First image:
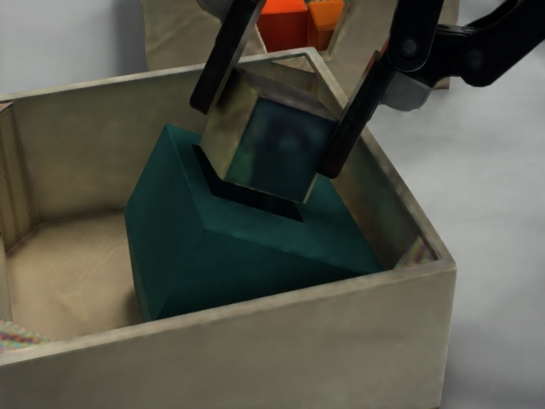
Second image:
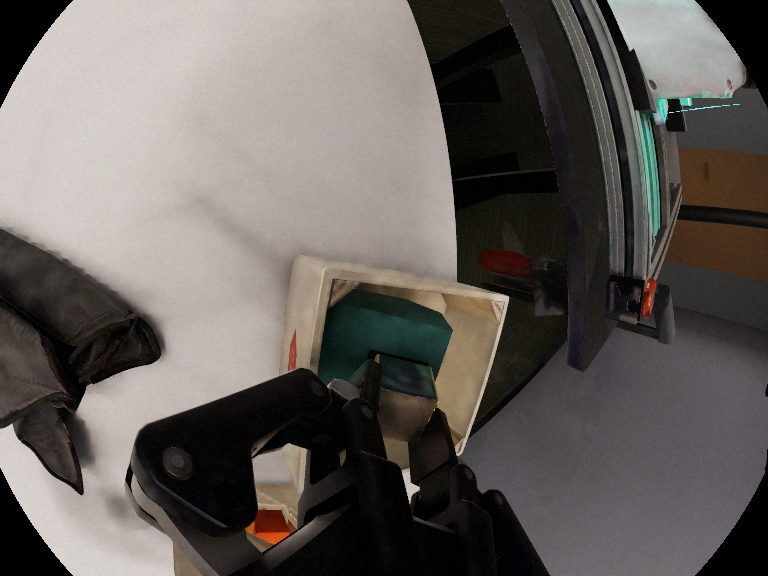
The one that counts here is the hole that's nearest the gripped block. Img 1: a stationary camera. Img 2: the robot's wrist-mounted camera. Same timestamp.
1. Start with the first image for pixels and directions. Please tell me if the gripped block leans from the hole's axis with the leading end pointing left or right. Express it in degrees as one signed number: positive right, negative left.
5
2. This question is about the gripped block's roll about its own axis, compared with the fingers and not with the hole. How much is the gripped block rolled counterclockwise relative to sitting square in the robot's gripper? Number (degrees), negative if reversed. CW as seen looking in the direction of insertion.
25
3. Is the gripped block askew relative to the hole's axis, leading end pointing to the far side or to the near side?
near side
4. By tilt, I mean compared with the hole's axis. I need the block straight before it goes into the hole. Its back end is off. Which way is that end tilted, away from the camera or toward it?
Away from the camera.
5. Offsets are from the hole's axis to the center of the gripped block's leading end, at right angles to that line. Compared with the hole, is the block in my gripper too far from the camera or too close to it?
It's too close to the camera.
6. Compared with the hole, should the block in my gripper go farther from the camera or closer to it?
It should go farther from the camera.
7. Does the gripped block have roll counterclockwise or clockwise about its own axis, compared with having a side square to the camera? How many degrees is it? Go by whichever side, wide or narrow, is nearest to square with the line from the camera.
counterclockwise, 23°
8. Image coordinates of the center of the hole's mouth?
[246, 182]
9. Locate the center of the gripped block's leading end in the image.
[250, 174]
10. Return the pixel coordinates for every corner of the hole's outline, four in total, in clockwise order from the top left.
[191, 143], [277, 171], [304, 223], [212, 195]
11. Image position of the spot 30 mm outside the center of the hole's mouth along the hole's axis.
[290, 100]
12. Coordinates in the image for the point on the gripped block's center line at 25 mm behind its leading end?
[282, 100]
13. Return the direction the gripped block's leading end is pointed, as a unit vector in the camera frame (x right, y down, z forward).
[-0.39, 0.88, 0.29]
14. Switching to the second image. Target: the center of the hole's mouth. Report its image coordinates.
[391, 382]
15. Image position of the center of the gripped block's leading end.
[395, 382]
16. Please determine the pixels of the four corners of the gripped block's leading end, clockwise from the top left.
[376, 352], [431, 366], [412, 408], [361, 396]
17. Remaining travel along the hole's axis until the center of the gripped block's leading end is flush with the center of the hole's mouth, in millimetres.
4.2 mm
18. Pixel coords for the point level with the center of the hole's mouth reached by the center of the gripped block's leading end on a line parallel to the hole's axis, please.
[395, 378]
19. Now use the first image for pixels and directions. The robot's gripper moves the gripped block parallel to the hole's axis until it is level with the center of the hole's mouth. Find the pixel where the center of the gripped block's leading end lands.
[244, 185]
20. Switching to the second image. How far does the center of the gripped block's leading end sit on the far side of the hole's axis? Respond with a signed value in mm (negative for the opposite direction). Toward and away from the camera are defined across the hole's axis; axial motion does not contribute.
-2.2
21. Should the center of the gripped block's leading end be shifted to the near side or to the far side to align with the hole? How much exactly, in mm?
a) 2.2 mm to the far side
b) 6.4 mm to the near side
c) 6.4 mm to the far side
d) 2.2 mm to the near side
a
